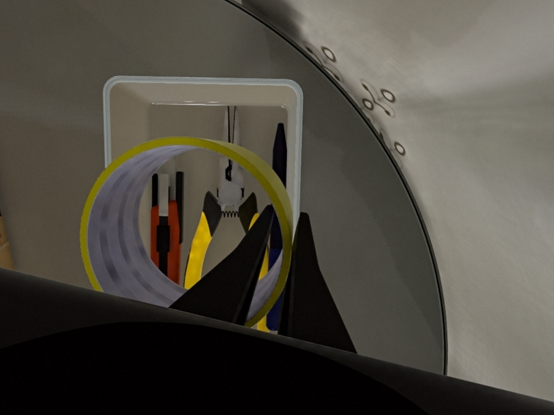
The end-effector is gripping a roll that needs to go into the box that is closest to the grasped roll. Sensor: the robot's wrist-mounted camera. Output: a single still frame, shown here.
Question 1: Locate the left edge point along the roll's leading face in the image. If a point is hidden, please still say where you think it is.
(132, 221)
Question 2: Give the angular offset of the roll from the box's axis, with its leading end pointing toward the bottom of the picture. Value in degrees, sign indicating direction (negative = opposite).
-2
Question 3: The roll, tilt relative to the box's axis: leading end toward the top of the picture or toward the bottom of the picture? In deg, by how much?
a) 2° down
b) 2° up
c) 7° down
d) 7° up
b
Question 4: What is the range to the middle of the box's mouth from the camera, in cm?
19.9 cm
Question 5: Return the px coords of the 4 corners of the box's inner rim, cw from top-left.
(105, 79), (298, 83), (289, 382), (113, 377)
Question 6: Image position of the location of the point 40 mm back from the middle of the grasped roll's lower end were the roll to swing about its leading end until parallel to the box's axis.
(195, 239)
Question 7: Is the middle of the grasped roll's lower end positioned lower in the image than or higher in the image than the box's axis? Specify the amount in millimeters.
Higher, 9.8 mm
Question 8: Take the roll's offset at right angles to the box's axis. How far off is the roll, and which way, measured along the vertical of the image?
9.8 mm toward the top
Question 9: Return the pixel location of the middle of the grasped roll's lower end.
(211, 223)
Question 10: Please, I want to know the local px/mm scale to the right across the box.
1.8
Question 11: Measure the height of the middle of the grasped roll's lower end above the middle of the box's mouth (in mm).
10.2 mm
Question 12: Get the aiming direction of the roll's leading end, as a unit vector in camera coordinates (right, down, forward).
[0.09, -0.15, 0.98]
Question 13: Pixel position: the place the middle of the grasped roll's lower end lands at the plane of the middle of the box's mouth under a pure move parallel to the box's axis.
(214, 220)
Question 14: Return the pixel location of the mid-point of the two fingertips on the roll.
(285, 217)
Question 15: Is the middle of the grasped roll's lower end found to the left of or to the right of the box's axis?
Right
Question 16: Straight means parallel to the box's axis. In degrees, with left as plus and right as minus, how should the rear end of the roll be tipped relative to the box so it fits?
-5°
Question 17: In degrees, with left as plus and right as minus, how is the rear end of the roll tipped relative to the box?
+5°
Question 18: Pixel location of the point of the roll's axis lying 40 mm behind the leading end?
(187, 242)
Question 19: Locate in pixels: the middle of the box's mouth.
(201, 237)
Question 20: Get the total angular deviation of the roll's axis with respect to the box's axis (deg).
5°
